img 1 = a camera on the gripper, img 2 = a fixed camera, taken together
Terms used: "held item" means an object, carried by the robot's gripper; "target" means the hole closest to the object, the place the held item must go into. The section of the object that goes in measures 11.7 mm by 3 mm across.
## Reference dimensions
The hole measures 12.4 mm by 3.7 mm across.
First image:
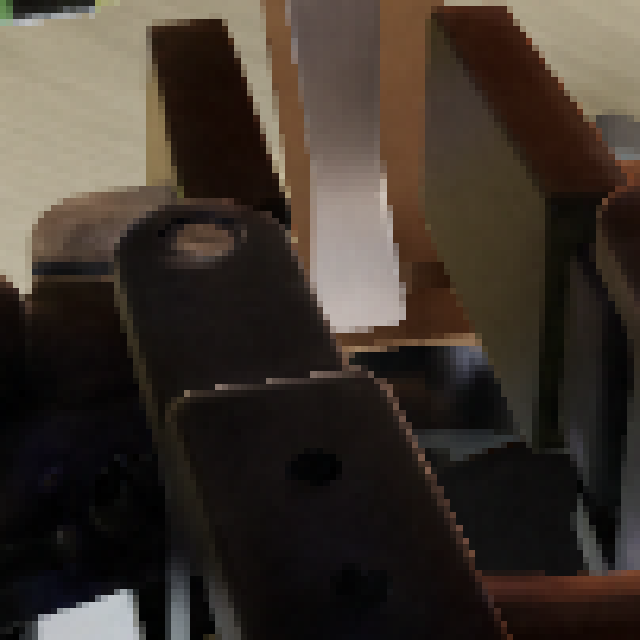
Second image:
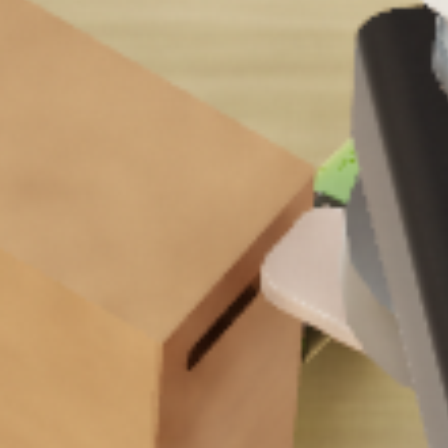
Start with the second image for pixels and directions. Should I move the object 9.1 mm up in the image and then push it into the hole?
No. That move goes the wrong way. Move the object 9.1 mm down in the image. Then push it straight in.
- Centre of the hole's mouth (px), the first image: (410, 277)
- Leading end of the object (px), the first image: (358, 319)
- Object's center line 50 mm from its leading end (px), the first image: (347, 186)
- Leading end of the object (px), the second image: (283, 242)
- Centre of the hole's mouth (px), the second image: (225, 321)
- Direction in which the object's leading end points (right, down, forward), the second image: [-0.81, -0.49, 0.32]
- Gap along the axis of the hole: 1.0 mm
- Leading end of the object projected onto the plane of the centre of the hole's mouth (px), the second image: (274, 237)
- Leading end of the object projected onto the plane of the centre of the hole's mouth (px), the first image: (358, 321)
